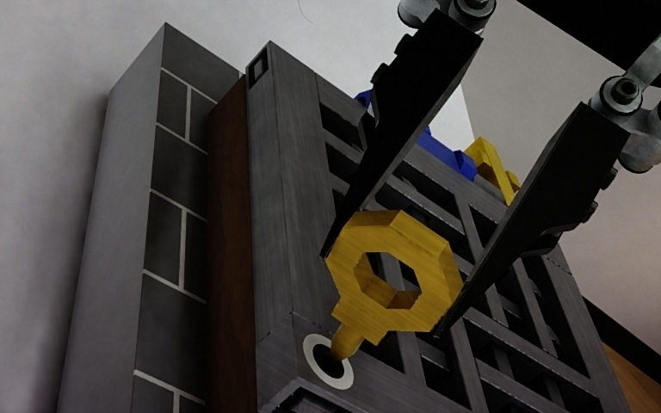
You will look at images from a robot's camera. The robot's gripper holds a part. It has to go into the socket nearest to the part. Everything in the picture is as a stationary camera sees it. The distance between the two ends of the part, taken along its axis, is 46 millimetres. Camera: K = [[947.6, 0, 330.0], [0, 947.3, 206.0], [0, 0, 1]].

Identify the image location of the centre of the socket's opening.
(328, 361)
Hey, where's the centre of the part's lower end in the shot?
(337, 354)
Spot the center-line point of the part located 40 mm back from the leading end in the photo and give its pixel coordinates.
(407, 250)
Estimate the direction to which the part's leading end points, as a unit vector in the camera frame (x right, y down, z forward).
[-0.34, 0.62, 0.71]
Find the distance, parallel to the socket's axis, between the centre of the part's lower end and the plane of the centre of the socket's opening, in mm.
3.0 mm
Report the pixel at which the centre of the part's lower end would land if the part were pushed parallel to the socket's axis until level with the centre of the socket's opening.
(329, 361)
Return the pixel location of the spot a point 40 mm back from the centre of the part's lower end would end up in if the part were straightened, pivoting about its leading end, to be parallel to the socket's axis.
(463, 244)
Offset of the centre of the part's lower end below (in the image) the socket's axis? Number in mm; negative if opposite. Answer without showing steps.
0.2
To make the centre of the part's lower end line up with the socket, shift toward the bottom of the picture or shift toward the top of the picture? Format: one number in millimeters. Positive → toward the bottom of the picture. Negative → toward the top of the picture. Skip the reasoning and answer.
-0.2
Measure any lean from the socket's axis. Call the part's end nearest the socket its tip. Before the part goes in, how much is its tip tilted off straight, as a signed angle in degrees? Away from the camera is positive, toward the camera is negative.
+23°
